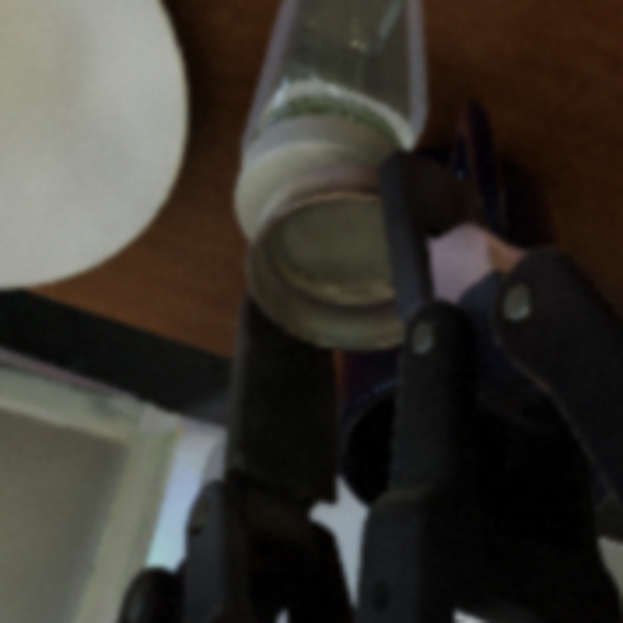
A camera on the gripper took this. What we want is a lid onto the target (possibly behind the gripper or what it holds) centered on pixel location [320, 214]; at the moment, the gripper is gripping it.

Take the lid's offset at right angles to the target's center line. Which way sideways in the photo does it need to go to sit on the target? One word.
left
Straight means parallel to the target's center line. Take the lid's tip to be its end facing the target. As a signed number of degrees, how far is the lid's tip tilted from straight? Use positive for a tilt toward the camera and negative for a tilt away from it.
-2°
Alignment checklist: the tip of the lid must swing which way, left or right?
right
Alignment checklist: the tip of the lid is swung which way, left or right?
left
